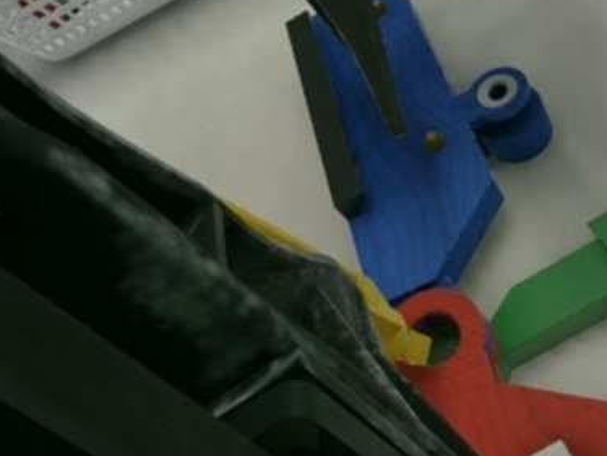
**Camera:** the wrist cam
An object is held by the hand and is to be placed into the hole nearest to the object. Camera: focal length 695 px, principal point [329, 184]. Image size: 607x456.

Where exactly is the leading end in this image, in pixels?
[412, 350]
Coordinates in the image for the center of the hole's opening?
[432, 337]
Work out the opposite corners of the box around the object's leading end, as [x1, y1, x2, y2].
[391, 335, 433, 366]
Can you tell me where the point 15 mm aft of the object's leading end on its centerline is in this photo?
[388, 340]
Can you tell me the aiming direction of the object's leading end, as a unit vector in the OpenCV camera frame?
[0.56, 0.38, 0.73]
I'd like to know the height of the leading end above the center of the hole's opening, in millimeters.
10.3 mm
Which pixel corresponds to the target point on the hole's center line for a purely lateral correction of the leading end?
[421, 326]
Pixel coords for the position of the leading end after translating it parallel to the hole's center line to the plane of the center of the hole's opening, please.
[424, 360]
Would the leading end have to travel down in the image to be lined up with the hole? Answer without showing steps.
No
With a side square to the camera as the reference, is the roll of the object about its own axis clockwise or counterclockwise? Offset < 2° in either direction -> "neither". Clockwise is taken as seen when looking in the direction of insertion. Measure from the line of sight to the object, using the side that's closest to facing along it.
Counterclockwise
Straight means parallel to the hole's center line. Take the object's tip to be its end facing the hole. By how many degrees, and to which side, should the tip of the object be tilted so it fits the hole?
6.2° to the left
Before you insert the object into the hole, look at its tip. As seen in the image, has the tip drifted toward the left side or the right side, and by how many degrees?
The right side, 6.2 degrees
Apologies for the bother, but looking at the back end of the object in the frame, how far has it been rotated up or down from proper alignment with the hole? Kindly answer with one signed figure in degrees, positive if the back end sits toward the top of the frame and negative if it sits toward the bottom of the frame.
-5.8°
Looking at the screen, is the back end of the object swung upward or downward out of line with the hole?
downward
